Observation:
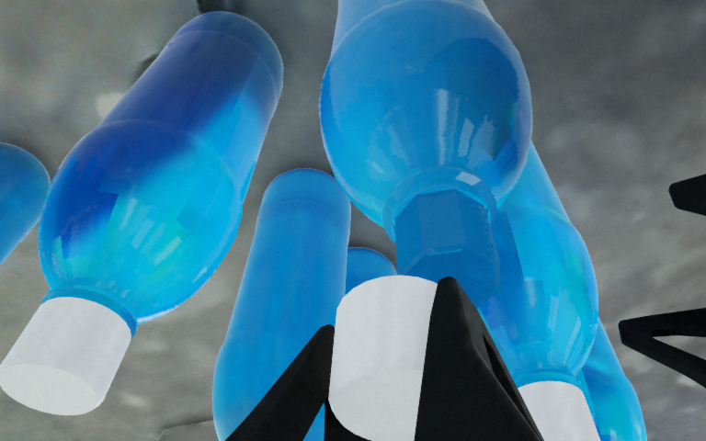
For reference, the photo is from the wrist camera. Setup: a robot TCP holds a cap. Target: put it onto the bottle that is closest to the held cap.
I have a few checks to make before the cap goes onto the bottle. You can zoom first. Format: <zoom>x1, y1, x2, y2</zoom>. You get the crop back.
<zoom>260, 111, 590, 441</zoom>
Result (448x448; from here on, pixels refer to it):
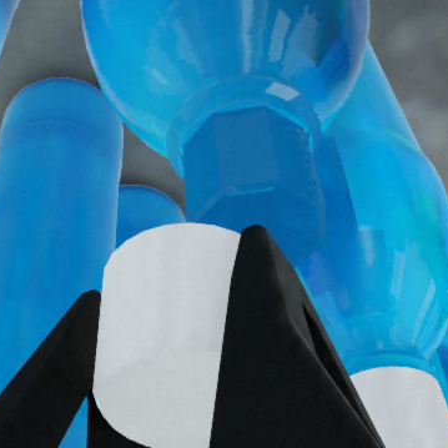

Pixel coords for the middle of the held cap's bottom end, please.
(187, 284)

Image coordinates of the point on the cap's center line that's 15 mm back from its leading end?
(190, 355)

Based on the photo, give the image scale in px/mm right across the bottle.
5.8

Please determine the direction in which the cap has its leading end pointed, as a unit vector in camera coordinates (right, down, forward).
[0.04, -0.62, 0.79]

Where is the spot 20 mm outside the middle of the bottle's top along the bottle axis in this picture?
(273, 327)

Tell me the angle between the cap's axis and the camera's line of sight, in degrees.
49

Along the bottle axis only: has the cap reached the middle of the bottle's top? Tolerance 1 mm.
No

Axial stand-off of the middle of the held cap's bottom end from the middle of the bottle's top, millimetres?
4.4 mm

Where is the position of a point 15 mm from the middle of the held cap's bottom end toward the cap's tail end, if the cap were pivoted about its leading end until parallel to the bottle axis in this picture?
(191, 356)

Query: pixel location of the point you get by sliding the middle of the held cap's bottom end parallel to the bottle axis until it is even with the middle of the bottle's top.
(186, 265)

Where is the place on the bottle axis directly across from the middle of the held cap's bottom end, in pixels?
(260, 250)

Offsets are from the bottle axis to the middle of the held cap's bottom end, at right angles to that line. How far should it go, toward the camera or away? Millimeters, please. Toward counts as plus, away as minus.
+7.3 mm

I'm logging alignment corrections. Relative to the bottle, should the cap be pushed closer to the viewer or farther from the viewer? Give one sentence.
It should be pushed closer to the viewer.

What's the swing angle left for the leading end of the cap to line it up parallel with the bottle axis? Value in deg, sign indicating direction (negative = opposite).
1

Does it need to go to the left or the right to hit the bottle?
right

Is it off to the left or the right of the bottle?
left

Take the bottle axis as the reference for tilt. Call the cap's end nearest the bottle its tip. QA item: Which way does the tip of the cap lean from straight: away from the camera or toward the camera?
The tip leans 2° away from the camera.

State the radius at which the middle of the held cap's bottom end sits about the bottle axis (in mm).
15.1
